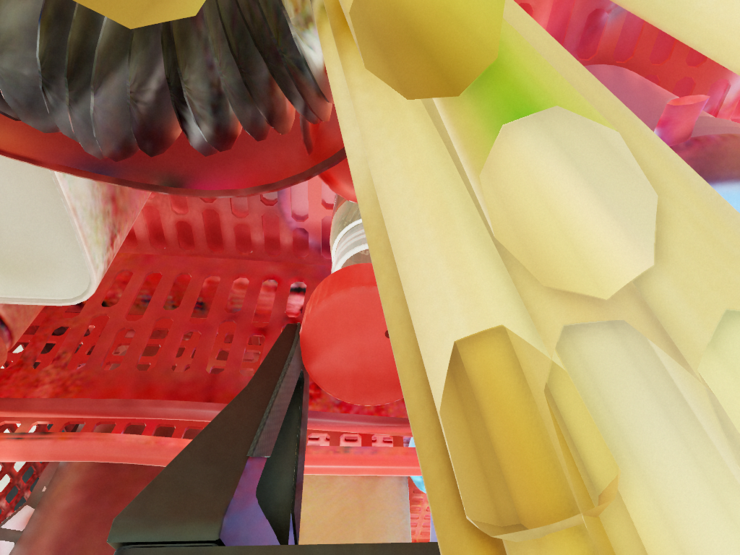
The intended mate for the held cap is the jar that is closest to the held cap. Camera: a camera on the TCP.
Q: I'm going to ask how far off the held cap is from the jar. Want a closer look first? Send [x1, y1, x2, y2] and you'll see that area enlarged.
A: [300, 190, 530, 420]
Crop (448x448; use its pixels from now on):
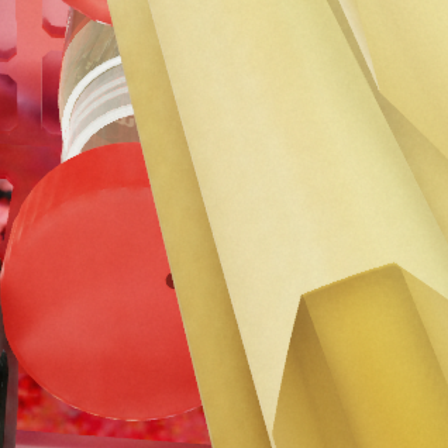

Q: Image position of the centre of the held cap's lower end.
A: [136, 260]

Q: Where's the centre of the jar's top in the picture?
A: [156, 181]

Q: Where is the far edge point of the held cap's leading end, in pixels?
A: [135, 370]

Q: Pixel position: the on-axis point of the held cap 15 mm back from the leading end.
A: [133, 305]

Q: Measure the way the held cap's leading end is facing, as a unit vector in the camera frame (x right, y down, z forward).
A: [0.03, -0.37, 0.93]

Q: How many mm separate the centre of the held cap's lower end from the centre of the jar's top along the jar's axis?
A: 21.7 mm

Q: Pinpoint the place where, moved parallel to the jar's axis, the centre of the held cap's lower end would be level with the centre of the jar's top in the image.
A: [137, 180]

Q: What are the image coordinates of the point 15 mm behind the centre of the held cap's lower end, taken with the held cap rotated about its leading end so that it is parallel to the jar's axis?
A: [135, 326]

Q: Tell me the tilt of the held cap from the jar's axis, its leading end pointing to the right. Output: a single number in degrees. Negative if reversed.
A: 1

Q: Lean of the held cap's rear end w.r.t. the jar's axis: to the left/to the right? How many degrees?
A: Left, 1°

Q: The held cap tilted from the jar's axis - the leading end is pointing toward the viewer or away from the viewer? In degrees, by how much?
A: Away, 16°

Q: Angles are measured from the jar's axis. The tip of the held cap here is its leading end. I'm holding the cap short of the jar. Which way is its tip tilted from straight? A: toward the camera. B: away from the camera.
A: B
